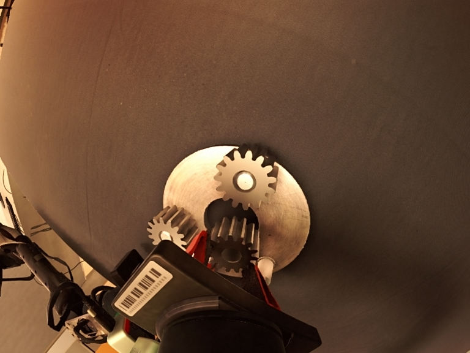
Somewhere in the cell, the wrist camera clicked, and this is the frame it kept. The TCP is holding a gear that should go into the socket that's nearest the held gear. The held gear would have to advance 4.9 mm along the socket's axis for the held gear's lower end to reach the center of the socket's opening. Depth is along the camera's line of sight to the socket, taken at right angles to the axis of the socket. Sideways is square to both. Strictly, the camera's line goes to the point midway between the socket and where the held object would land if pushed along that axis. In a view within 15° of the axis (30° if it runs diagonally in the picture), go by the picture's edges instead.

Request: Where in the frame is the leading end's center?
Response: (235, 235)
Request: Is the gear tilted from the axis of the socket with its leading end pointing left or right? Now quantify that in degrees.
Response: 7° left
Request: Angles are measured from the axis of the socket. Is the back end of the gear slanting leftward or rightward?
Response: It slants rightward.
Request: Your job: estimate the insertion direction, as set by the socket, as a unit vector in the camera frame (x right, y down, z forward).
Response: [0.25, -0.33, 0.91]
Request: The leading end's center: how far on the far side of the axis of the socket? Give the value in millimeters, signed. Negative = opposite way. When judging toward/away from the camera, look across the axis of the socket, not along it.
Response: 6.0
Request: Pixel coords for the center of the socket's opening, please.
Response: (230, 223)
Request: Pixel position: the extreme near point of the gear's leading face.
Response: (244, 217)
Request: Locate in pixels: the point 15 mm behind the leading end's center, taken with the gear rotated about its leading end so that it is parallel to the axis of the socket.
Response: (231, 246)
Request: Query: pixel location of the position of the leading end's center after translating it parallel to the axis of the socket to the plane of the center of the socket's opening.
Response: (236, 232)
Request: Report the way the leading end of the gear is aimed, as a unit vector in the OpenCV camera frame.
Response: [0.13, -0.38, 0.92]
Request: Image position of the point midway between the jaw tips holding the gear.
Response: (230, 246)
